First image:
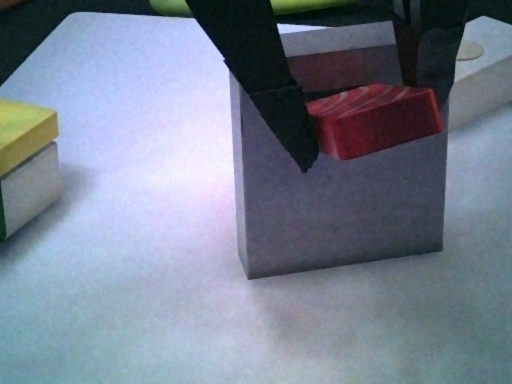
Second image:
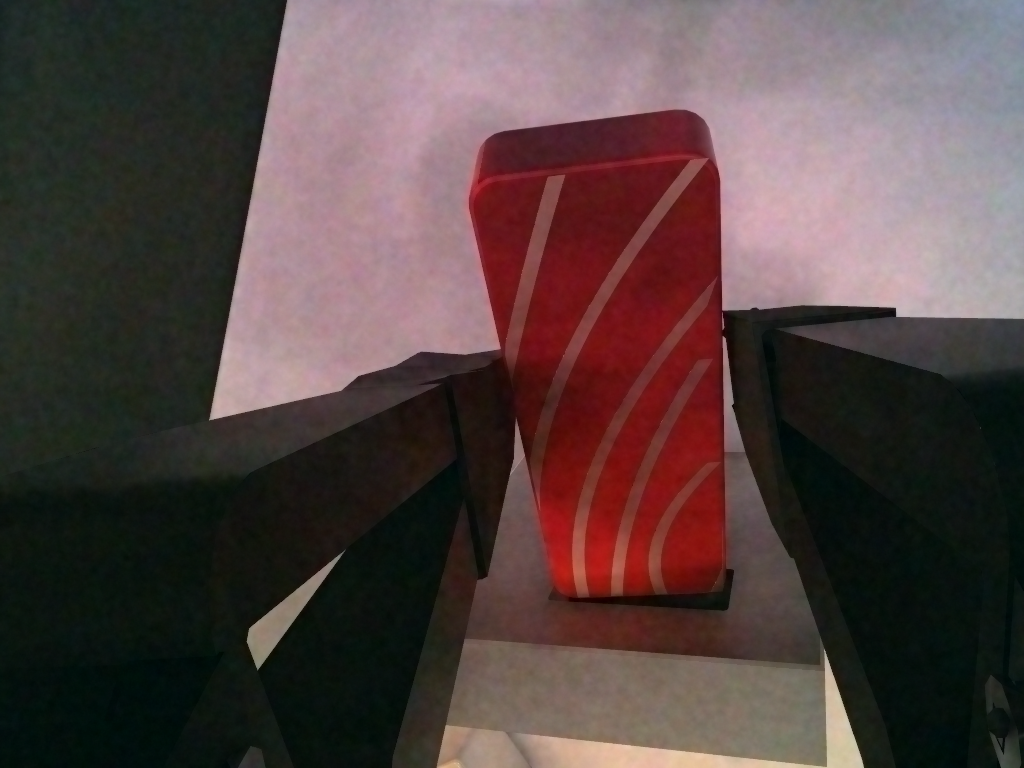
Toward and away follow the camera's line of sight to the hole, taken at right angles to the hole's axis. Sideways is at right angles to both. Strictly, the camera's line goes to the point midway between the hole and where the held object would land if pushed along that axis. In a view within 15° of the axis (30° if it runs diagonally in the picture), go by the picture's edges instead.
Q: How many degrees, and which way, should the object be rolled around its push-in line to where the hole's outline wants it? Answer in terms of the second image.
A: 10° clockwise.

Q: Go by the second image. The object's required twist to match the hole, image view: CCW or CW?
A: CW

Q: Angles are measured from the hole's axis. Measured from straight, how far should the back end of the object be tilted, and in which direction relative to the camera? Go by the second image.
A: 24°, away from the camera

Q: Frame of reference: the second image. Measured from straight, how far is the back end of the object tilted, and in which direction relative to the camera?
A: 24°, toward the camera
